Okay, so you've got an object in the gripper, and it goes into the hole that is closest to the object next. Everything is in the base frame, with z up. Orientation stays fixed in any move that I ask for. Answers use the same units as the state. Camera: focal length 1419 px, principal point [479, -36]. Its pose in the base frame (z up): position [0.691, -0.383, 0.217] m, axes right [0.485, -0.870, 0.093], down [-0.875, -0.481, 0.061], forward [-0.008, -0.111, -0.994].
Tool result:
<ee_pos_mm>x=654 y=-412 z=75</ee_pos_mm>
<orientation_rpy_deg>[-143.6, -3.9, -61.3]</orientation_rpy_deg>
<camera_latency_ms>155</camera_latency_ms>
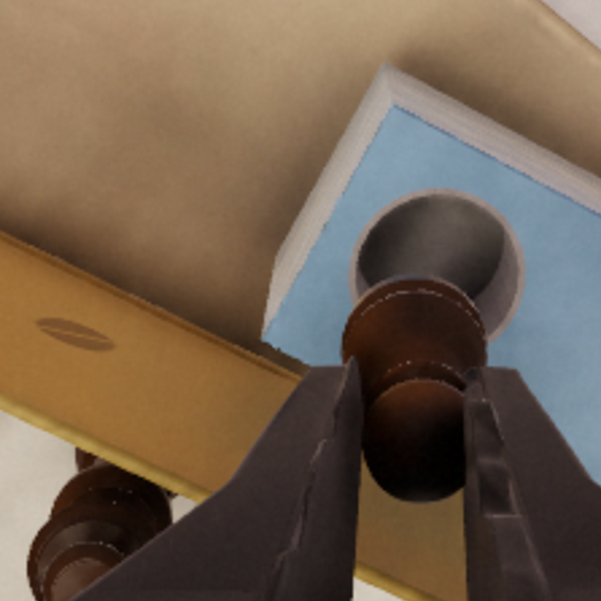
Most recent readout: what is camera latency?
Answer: 155 ms

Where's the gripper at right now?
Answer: x=654 y=-412 z=75

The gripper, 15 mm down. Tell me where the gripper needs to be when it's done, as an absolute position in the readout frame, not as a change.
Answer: x=654 y=-412 z=60

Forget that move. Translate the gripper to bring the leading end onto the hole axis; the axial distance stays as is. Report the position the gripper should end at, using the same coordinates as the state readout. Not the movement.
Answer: x=658 y=-414 z=75
